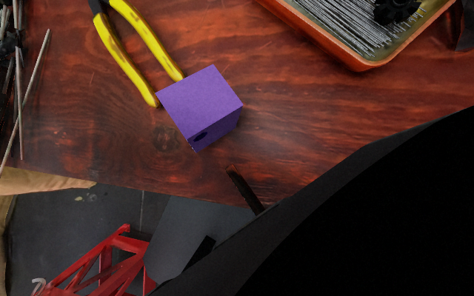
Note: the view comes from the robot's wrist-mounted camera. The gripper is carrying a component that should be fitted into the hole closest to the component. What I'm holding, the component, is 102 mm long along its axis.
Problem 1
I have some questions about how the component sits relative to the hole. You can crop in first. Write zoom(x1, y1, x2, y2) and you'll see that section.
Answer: zoom(170, 100, 270, 200)
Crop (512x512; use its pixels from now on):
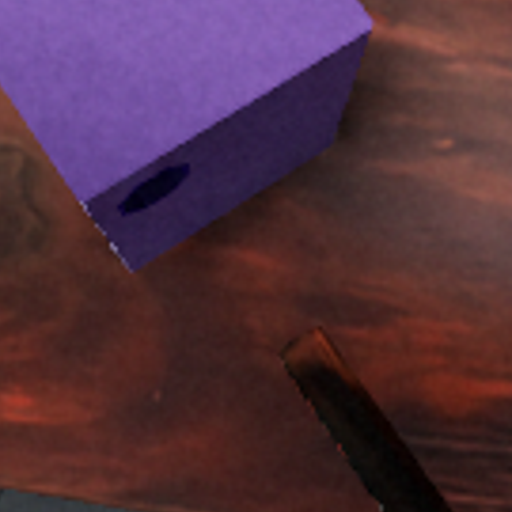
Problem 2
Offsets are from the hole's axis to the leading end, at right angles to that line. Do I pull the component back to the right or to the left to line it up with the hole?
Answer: left
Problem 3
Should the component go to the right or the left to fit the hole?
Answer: It should go to the left.
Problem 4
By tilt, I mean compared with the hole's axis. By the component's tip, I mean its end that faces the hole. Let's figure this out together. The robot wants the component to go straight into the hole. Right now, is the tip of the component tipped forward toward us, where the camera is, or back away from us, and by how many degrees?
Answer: Back away from us, 14 degrees.
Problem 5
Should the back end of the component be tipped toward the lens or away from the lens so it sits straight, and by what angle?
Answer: Away from the lens, 14°
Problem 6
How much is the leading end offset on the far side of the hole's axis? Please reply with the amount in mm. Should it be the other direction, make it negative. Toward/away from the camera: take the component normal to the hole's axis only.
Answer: +7
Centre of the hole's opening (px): [155, 189]
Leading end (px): [299, 343]
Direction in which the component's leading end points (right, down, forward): [-0.57, -0.75, 0.34]
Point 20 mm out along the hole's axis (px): [239, 311]
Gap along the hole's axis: 28 mm
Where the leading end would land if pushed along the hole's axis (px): [189, 184]
